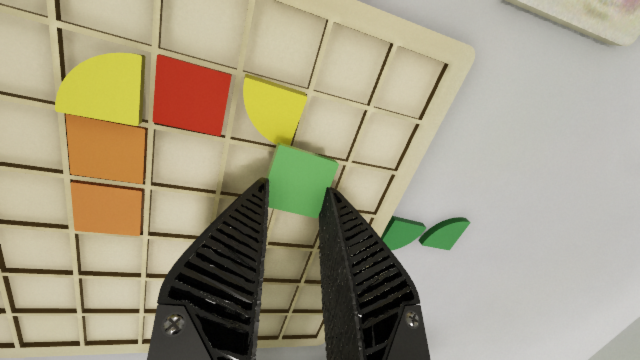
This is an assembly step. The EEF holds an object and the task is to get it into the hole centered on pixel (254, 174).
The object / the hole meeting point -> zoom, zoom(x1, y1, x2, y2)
zoom(150, 20, 410, 280)
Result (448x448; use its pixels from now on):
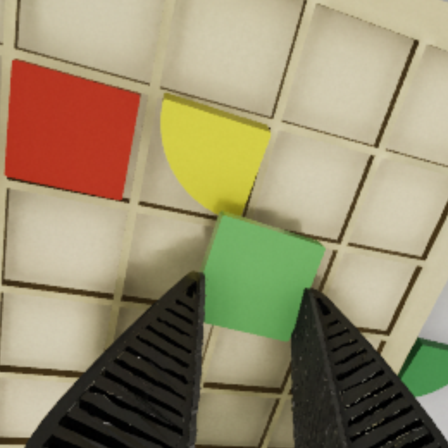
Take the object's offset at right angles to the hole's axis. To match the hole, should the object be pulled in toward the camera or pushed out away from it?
Pushed out
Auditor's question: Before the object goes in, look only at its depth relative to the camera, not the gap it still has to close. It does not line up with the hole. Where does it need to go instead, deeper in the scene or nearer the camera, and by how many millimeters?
Deeper in the scene, 5.3 mm
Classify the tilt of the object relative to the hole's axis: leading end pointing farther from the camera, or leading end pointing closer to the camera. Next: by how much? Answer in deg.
farther, 9°
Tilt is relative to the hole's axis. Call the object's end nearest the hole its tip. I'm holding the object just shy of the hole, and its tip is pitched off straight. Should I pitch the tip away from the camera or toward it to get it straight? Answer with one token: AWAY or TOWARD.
TOWARD
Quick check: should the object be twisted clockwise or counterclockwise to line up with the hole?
counterclockwise
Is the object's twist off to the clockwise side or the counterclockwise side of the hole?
clockwise
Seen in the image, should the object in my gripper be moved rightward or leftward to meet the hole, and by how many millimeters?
Leftward, 18.6 mm
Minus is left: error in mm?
18.6 mm
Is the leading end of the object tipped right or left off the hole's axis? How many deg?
left, 3°
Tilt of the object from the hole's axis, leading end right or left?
left
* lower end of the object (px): [254, 275]
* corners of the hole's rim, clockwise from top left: [136, 211], [241, 231], [217, 314], [120, 301]
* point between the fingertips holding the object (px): [251, 285]
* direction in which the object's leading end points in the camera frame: [-0.26, -0.34, 0.90]
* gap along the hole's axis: 20.3 mm
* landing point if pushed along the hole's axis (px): [243, 239]
